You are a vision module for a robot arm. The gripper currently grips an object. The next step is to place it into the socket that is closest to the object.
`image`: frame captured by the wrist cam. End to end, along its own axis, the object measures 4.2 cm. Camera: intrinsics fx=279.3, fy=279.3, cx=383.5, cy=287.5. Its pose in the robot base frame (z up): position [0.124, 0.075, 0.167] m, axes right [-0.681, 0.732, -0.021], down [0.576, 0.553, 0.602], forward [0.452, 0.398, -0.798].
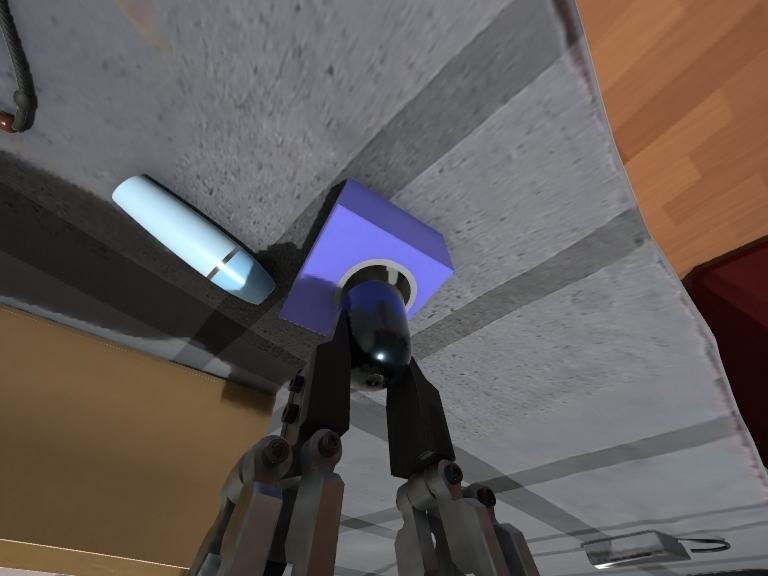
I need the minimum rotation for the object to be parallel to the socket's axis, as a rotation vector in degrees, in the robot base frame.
[5, 3, 0]
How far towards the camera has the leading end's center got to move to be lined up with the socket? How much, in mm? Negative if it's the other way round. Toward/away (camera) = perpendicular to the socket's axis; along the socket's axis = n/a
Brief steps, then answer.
Leading end at (370, 308), socket at (375, 296)
Gap along the axis ≈ 7.8 mm
Pushed straight in, it lands at (371, 299)
Its miss has a component of 2.6 px farther from the camera
Scale that way ≈ 1.46 px/mm
Offset = 2.6 / 1.46 = 1.8 mm
Final answer: 1.8
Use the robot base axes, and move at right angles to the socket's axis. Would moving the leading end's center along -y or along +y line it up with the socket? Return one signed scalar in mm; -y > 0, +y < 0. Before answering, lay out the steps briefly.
Move right ≈ 1.8 mm, along [-0.62, 0.79, 0.00]
Move farther from the camera ≈ -1.8 mm, along [0.79, 0.62, 0.00]
y: 1.8 × 0.79 + -1.8 × 0.62 = 0.3 mm
Final answer: -0.3
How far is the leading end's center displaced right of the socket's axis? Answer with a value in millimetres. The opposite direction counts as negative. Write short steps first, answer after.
Leading end at (370, 308), socket at (375, 296)
Gap along the axis ≈ 7.8 mm
Pushed straight in, it lands at (371, 299)
Its miss has a component of 3.5 px left
Scale that way ≈ 1.89 px/mm
Offset = 3.5 / 1.89 = 1.9 mm
Final answer: -1.9
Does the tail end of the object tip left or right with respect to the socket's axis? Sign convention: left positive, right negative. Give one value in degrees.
-6
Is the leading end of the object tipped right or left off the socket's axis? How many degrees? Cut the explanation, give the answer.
6° left
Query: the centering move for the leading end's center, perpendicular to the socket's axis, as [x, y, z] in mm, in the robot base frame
[-2.5, 0.4, 0.0]
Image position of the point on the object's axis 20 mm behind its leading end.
(372, 338)
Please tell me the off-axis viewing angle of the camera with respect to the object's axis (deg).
42
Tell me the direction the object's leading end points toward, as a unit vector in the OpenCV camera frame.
[-0.08, -0.61, 0.79]
